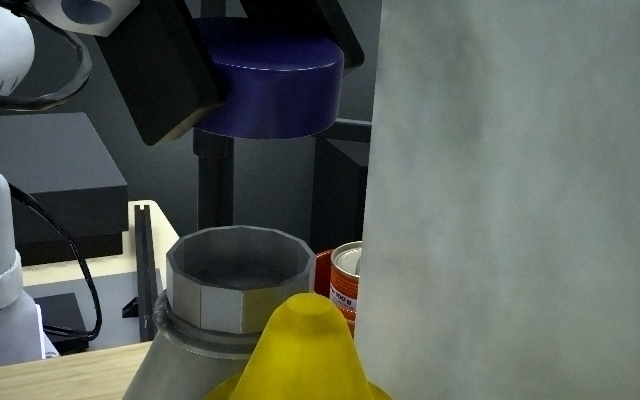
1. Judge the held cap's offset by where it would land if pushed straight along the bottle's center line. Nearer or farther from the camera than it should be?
farther
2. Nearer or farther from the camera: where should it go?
nearer
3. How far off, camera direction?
5.9 mm too far from the camera.
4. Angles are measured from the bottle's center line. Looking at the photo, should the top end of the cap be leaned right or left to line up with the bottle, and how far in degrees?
Left, 4°
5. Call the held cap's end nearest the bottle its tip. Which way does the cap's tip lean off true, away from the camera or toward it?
Away
